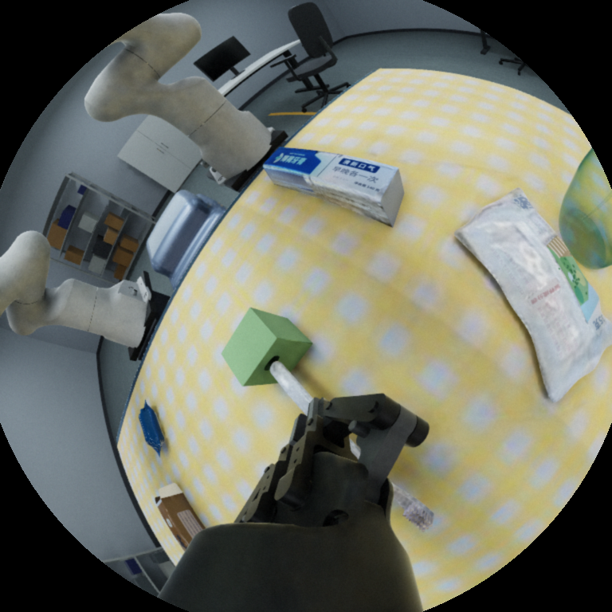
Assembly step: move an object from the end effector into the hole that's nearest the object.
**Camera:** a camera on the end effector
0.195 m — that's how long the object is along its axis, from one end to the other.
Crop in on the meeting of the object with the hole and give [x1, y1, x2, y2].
[230, 320, 330, 420]
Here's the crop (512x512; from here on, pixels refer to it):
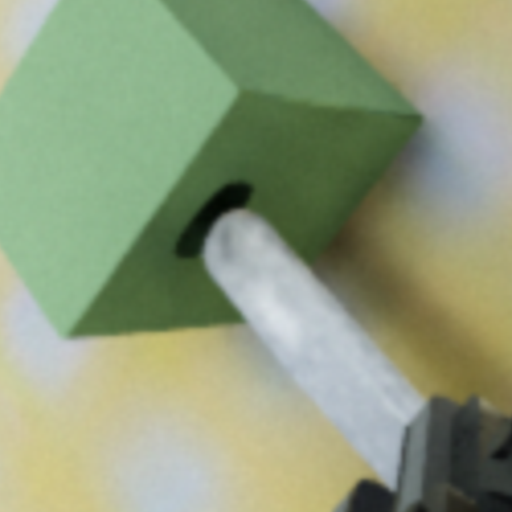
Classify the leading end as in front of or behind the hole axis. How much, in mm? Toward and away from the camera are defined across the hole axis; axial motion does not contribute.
0.0 mm
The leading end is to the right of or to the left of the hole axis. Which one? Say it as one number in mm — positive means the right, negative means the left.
+0.5
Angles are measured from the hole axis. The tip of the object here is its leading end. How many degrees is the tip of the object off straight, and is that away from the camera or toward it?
3°, away from the camera
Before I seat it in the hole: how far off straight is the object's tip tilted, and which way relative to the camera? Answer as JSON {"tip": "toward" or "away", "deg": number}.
{"tip": "away", "deg": 3}
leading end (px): (218, 222)
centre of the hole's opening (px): (213, 220)
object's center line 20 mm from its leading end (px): (280, 300)
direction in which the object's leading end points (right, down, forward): [-0.60, -0.54, 0.59]
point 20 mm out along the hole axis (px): (278, 298)
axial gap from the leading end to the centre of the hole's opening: 1.0 mm
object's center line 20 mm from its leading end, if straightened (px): (284, 300)
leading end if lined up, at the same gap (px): (216, 224)
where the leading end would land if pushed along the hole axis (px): (215, 219)
